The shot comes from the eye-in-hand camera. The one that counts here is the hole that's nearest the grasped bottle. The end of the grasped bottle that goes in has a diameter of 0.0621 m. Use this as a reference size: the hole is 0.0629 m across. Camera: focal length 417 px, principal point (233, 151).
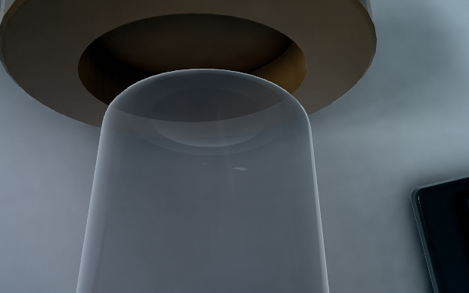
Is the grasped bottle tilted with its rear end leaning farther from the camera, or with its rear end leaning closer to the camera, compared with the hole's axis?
closer
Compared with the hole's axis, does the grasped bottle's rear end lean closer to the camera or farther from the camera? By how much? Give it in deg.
closer, 8 deg
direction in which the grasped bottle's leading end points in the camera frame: [-0.01, -0.90, 0.44]
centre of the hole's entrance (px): (195, 81)
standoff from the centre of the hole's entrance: 0.0071 m
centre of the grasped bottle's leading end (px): (208, 121)
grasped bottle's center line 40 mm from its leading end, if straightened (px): (213, 252)
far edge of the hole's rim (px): (198, 122)
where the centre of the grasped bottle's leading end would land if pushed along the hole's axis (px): (207, 100)
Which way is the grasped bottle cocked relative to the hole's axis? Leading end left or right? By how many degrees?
right, 3 deg
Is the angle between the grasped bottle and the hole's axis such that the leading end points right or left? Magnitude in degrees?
right, 3 deg
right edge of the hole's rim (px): (304, 78)
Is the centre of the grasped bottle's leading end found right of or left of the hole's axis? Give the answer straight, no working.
right
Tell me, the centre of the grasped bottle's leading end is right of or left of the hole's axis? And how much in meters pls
right, 0.0033 m
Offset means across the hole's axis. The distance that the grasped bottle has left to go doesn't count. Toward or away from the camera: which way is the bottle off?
Away from the camera
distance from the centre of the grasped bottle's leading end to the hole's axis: 0.0138 m
